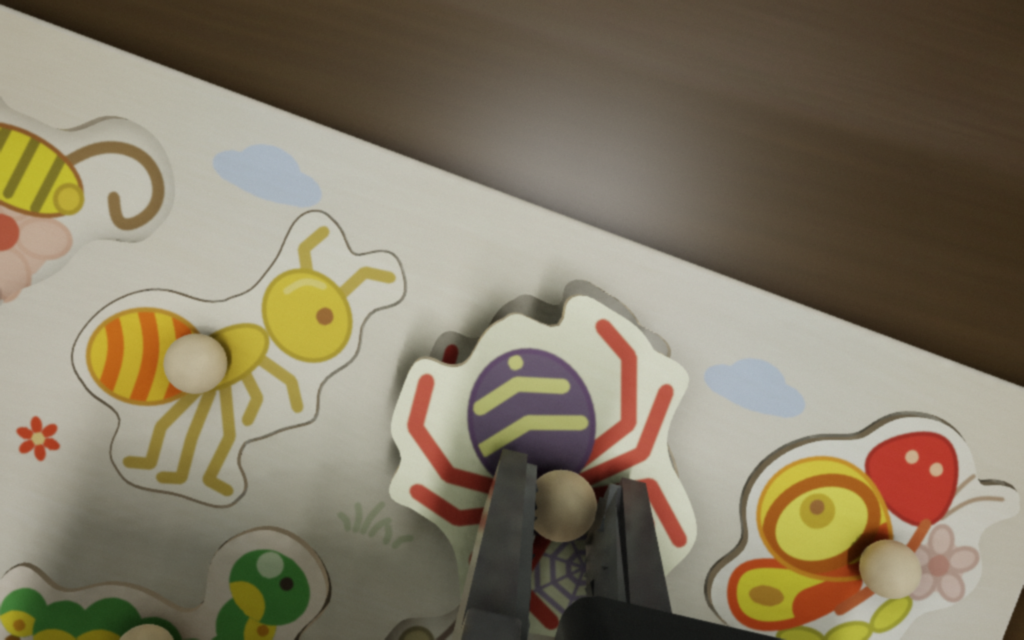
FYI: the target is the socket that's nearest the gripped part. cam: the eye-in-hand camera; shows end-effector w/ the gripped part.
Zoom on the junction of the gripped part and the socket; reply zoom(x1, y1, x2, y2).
zoom(280, 90, 830, 640)
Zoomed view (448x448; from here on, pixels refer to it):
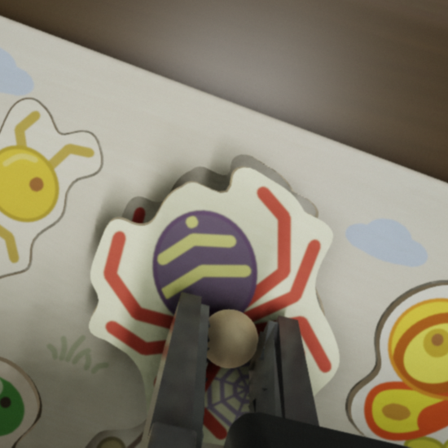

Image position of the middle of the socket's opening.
(224, 276)

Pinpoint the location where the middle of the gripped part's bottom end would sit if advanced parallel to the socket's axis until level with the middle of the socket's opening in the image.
(210, 282)

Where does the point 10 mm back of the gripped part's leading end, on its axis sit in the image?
(225, 319)

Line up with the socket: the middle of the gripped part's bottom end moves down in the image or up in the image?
up

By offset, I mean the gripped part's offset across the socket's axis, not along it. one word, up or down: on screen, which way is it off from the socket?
down

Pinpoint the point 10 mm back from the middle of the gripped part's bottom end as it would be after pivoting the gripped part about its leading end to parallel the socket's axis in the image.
(225, 316)

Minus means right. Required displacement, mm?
-3.9 mm

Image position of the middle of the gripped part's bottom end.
(220, 306)

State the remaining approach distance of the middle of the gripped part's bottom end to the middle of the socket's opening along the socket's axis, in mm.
Unclear when looking along the axis: roughly 20 to 41 mm. A look from the side would help.

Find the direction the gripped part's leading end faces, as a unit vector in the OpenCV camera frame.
[-0.06, -0.11, 0.99]

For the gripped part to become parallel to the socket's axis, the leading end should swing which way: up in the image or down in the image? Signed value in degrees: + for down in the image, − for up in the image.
3
